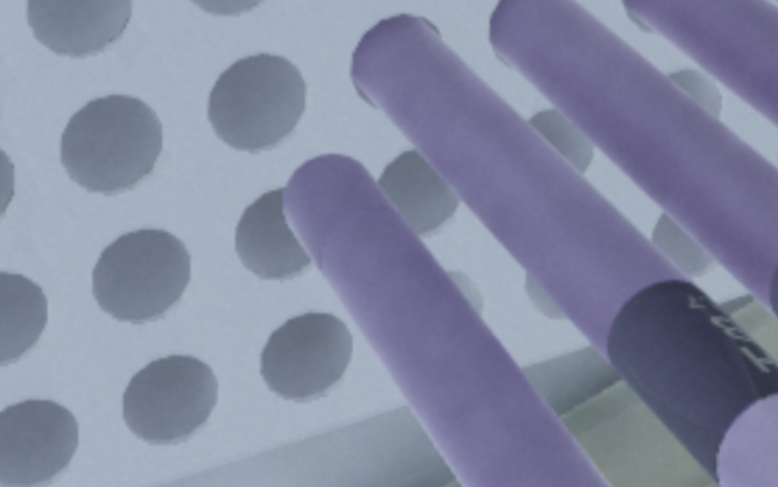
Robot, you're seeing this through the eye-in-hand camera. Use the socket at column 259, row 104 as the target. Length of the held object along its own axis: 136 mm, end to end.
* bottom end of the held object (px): [324, 191]
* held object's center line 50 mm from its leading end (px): [521, 466]
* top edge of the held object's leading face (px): [322, 148]
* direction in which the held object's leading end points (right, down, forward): [-0.35, -0.41, 0.84]
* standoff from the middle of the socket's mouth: 9 mm
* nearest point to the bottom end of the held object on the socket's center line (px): [287, 139]
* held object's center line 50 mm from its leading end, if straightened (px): [537, 462]
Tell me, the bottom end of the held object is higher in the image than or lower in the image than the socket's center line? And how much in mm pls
lower, 6 mm
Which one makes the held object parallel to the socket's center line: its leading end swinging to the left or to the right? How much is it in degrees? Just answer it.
left, 1.5 deg
